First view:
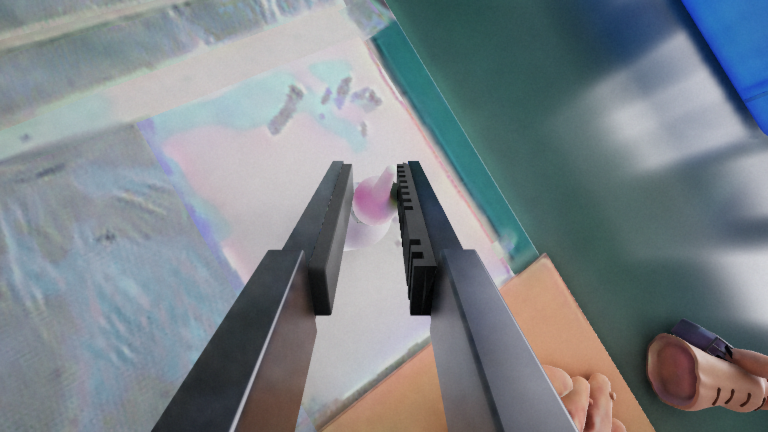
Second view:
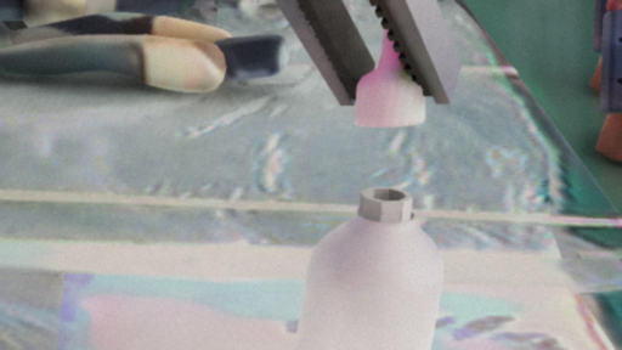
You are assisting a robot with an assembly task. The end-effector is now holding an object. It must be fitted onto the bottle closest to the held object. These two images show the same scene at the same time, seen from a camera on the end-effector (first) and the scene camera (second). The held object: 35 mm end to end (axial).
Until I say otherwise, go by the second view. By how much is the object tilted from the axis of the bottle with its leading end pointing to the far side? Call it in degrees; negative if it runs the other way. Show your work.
Leading end at [388, 124]
10 mm back along its center line: [390, 83]
If it were straight, that would be at [392, 84]
The difference has a component of 0.9 px to the far side
At about 1.07 px/mm, that's 0.9 / 1.07 = 0.8 mm
Its tail end leans asin(0.8 / 10) = 5° that way, so its leading end points to the near side
Final answer: -5
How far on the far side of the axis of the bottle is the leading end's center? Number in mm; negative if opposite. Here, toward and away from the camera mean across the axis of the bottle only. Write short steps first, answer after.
The second view: leading end at [388, 124], bottle at [386, 194]
The first view: leading end at [374, 204], bottle at [366, 207]
Let g be the gap along the axis, d the offset away from the second view's camera, and s the offset to the right in the second view
s ≈ -0.8 mm
In the second view it looks 16.5 mm out along the axis: 0.95 g + 0.31 d = 16.5
In the first view it looks 1.4 mm across the axis (right is positive): -0.87 d + 0.49 s = 1.4
Solving: g = 18.0 mm, d = -2.1 mm
Final answer: -2.1
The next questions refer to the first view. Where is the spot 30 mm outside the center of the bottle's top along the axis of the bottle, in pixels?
[380, 190]
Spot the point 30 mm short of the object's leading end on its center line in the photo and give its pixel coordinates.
[386, 175]
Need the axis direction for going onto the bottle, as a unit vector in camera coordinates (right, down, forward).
[-0.21, 0.16, 0.96]
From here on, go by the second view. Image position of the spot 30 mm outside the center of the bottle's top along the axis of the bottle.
[396, 74]
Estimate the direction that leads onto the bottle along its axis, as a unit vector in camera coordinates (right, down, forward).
[-0.07, 0.95, 0.30]
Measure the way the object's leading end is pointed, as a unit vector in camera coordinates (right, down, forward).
[-0.03, 0.97, 0.22]
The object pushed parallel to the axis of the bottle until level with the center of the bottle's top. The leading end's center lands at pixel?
[382, 197]
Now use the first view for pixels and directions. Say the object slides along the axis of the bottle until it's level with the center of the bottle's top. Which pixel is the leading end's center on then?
[366, 213]
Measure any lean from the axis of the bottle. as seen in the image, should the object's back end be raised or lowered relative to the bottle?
it should be lowered.
